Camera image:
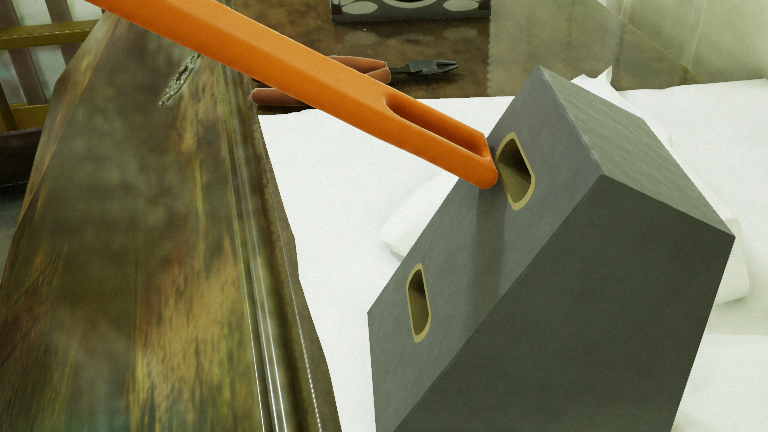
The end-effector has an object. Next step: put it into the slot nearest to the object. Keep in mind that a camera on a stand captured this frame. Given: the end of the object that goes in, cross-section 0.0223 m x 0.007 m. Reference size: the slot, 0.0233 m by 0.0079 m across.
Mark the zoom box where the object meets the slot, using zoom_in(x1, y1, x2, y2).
zoom_in(140, 0, 550, 410)
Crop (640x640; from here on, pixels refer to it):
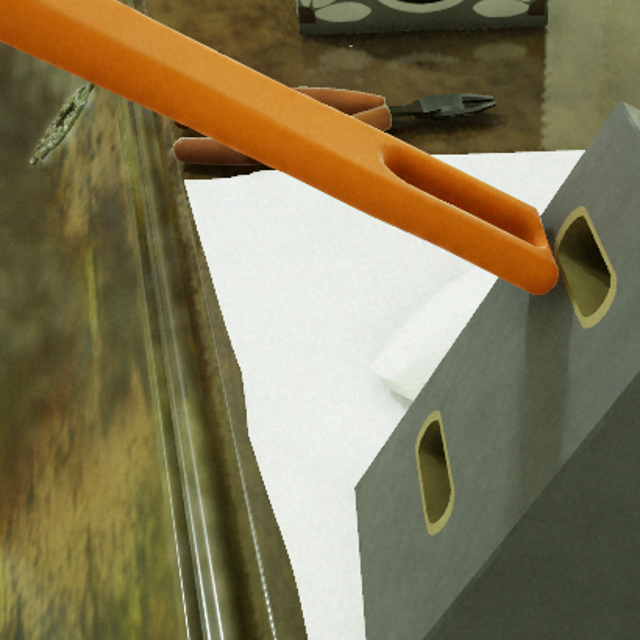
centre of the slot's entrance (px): (583, 265)
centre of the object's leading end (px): (544, 255)
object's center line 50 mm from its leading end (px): (269, 127)
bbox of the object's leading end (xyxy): [527, 213, 565, 298]
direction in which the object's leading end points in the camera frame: [0.87, 0.36, 0.33]
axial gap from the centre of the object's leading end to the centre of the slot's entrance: 1.6 mm
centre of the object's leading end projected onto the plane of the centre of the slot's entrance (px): (552, 259)
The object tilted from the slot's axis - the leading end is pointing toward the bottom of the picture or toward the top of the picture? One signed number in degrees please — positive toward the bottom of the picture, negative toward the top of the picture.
1
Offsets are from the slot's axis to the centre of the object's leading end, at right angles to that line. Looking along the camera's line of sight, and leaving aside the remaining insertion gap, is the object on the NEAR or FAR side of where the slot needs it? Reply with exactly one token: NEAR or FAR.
FAR
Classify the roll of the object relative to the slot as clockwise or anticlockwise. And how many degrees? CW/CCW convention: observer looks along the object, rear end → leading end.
clockwise, 1 degree
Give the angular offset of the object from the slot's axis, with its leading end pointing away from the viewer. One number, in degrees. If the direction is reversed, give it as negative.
0
